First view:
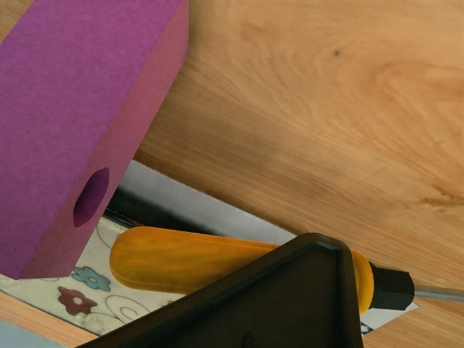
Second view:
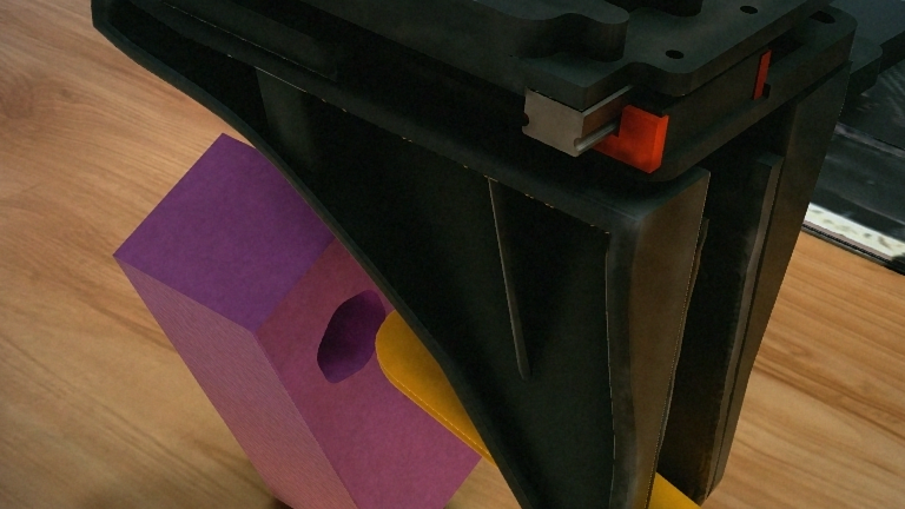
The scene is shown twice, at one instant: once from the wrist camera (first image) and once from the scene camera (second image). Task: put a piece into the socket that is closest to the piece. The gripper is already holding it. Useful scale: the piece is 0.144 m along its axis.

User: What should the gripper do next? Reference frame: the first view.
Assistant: Tilt the piece's back end 15° down in the image and 6° closer to the camera, pivoting on its leading end. Shift the piece 12.0 mm up in the image and 1.7 mm farther from the camera. Then slide it straight in.
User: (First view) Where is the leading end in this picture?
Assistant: (110, 253)
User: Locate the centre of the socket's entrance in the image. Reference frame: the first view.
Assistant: (92, 197)
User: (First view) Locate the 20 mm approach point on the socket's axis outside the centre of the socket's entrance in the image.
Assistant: (157, 223)
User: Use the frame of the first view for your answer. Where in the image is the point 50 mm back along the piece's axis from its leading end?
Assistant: (284, 274)
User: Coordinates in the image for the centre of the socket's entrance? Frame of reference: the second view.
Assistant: (352, 336)
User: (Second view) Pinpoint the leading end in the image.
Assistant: (388, 320)
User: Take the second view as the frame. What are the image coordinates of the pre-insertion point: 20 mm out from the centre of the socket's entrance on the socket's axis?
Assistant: (434, 380)
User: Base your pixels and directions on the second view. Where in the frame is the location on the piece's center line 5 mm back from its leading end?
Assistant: (409, 337)
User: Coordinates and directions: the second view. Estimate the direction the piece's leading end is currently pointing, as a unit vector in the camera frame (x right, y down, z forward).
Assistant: [-0.75, -0.57, 0.33]
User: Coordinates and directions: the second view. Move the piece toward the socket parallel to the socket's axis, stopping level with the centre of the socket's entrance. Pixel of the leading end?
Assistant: (337, 294)
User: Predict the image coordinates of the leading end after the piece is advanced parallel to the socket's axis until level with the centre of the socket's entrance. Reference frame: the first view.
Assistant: (68, 236)
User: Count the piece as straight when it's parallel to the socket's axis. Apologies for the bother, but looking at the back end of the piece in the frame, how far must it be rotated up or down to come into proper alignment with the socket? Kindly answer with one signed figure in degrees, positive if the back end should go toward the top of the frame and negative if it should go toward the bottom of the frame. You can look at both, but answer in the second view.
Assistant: +10°
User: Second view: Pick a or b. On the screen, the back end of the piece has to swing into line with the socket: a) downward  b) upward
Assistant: b
